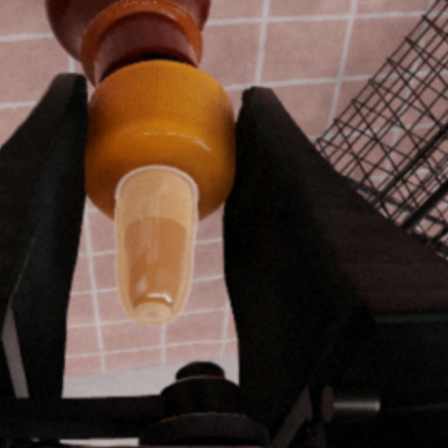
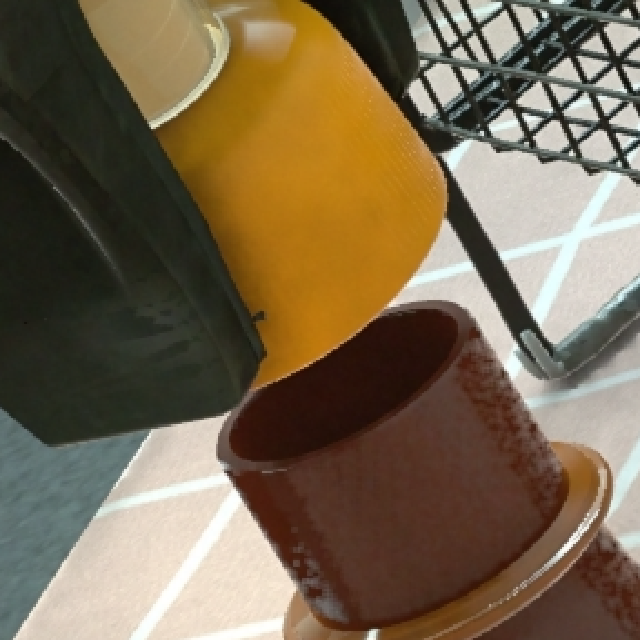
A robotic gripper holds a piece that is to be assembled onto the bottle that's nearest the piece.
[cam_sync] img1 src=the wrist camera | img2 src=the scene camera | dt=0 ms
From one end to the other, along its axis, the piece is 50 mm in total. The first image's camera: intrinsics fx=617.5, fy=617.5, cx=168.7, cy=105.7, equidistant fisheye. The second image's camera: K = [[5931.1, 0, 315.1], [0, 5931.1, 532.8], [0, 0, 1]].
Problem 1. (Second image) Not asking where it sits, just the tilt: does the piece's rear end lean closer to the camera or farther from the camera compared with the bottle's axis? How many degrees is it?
Closer, 9 degrees
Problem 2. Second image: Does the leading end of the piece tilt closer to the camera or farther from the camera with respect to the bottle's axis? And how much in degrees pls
Farther, 9 degrees
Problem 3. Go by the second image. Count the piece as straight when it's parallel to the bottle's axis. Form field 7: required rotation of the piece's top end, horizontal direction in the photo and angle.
Right, 3°
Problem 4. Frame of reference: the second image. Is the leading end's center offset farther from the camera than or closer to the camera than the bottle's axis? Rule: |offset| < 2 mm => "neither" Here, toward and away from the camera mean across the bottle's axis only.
neither
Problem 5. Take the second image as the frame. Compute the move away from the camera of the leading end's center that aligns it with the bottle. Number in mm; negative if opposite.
-0.5
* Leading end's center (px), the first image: [159, 120]
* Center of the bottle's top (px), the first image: [150, 92]
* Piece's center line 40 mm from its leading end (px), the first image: [158, 272]
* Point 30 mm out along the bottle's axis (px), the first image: [172, 179]
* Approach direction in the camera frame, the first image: [-0.16, -0.58, 0.80]
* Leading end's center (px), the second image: [279, 273]
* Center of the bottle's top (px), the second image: [343, 383]
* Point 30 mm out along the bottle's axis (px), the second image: [173, 90]
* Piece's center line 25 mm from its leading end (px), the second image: [132, 49]
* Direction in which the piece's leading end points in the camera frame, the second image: [0.48, 0.71, 0.52]
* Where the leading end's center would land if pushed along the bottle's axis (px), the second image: [342, 381]
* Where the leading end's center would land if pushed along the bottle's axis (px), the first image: [152, 91]
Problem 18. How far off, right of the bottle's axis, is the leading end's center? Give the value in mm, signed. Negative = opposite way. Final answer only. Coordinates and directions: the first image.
+0.5
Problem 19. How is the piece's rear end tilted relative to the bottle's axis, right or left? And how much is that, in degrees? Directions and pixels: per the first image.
Left, 9 degrees
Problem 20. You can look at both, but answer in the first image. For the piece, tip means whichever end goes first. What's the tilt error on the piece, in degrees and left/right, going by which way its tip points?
9° right
